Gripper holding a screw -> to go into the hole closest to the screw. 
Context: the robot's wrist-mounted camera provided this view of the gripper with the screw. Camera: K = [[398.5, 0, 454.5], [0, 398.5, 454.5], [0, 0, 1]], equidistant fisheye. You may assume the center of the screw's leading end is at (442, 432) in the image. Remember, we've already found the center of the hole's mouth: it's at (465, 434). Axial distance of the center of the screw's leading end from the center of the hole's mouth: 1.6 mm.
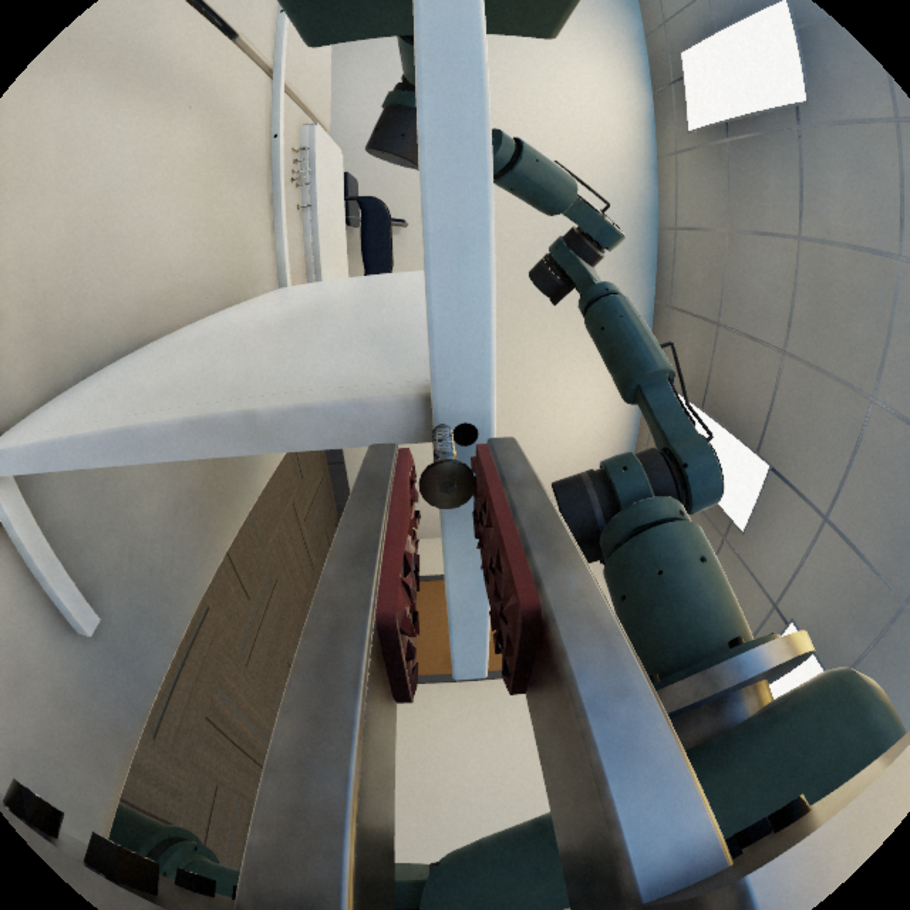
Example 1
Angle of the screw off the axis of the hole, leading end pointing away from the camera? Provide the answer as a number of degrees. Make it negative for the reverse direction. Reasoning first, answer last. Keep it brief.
Leading end at (442, 432)
20 mm back along its center line: (446, 471)
If it were straight, that would be at (445, 479)
The difference has a component of 7.3 px closer to the camera
At about 4.34 px/mm, that's 7.3 / 4.34 = 1.7 mm
Its rear end leans asin(1.7 / 20) = 5° that way, so its leading end points farther from the camera
Final answer: 5

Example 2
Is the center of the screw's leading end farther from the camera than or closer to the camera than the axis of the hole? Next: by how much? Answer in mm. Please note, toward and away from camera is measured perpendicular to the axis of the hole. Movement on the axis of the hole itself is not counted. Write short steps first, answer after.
Leading end at (442, 432), hole at (465, 434)
Gap along the axis ≈ 1.6 mm
Pushed straight in, it lands at (442, 429)
Its miss has a component of 7.9 px closer to the camera
Scale that way ≈ 3.67 px/mm
Offset = 7.9 / 3.67 = 2.2 mm
Final answer: Closer, 2.2 mm
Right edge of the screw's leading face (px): (452, 431)
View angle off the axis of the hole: 28°
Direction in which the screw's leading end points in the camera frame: [-0.06, -0.42, 0.90]
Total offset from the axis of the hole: 5.8 mm
